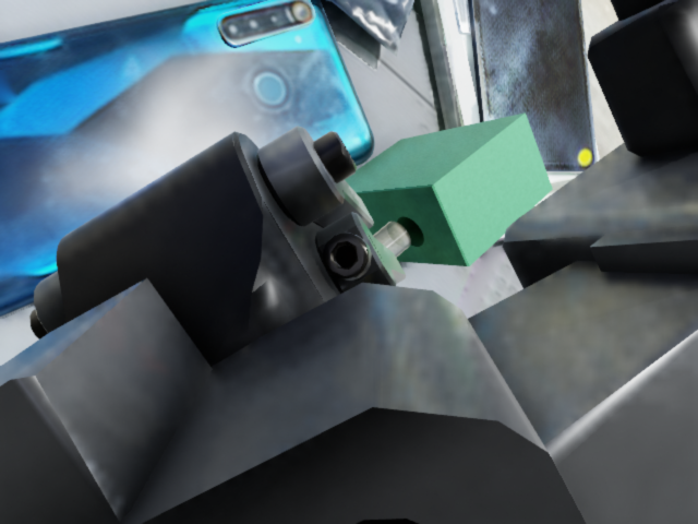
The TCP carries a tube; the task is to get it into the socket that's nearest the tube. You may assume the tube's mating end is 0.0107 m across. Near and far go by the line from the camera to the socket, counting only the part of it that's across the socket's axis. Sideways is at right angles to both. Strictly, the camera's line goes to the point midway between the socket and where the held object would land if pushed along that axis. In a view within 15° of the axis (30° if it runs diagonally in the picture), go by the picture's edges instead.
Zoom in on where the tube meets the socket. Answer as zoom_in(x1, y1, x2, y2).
zoom_in(350, 160, 460, 270)
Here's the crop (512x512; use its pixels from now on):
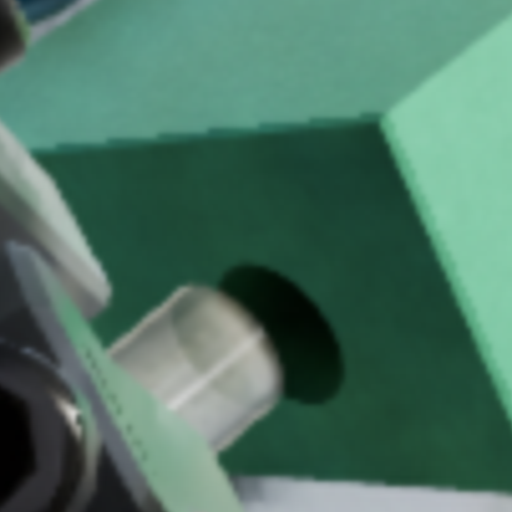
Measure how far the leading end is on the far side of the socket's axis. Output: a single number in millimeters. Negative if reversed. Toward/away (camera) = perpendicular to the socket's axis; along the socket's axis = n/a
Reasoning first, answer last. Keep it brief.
Leading end at (226, 347), socket at (279, 334)
Gap along the axis ≈ 2.9 mm
Pushed straight in, it lands at (252, 326)
Its miss has a component of 16.0 px further from the camera
Scale that way ≈ 7.49 px/mm
Offset = 16.0 / 7.49 = 2.1 mm
So: 2.1
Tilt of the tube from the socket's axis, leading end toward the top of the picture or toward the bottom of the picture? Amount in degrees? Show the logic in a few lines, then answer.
Leading end at (226, 347)
10 mm back along its center line: (135, 425)
If it were straight, that would be at (133, 423)
The difference has a component of 2.6 px toward the bottom of the picture
At about 14.07 px/mm, that's 2.6 / 14.07 = 0.2 mm
Its tail end leans asin(0.2 / 10) = 1° that way, so its leading end points toward the top of the picture
So: up, 1°
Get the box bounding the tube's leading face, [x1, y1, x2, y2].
[171, 285, 282, 408]
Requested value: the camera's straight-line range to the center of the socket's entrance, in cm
19.1 cm
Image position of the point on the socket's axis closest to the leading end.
(253, 356)
